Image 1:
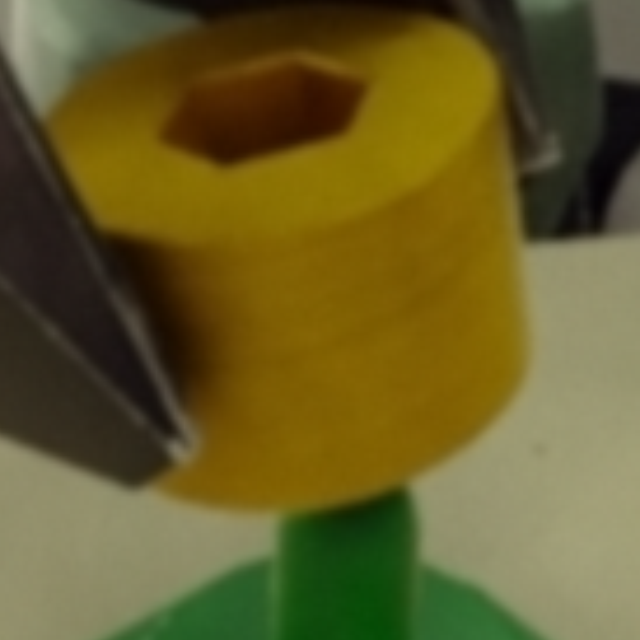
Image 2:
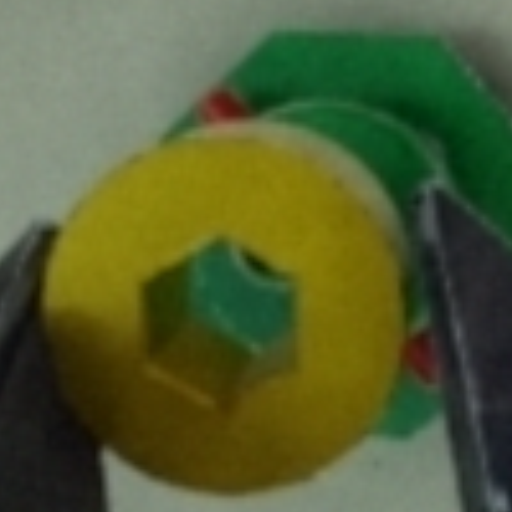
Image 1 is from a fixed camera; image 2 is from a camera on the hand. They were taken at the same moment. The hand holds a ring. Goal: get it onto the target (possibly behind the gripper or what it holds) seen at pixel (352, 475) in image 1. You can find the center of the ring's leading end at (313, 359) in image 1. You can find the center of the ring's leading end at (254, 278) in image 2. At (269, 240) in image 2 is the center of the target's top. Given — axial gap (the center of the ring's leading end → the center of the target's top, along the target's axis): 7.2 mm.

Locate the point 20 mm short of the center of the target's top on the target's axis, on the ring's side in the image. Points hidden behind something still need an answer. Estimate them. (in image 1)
(369, 183)

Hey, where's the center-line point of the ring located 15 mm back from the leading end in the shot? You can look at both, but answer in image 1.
(269, 137)

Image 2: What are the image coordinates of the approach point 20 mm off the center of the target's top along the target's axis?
(193, 247)

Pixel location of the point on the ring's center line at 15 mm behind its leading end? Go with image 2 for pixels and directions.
(224, 317)

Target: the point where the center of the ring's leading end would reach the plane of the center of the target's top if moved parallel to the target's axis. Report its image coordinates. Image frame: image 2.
(277, 273)

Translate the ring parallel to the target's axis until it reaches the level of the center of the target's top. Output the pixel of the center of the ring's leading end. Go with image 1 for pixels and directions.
(309, 457)

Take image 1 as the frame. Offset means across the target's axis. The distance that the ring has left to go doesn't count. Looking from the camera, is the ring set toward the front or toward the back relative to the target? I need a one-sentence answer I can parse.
It is set toward the back.

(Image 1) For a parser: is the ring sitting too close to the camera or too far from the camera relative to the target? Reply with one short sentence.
It is too far from the camera.

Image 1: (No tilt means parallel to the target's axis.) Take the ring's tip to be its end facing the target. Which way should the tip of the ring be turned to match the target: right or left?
Left

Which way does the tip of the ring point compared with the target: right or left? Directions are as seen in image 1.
Right

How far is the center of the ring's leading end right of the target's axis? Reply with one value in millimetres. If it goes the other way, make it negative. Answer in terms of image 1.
-2.6

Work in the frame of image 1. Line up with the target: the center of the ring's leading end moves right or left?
right

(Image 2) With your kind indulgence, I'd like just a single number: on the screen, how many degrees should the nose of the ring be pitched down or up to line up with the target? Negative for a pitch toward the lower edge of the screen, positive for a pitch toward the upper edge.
-9°

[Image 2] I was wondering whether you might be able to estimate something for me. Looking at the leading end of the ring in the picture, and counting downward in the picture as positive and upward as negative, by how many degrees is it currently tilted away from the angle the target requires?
-9°
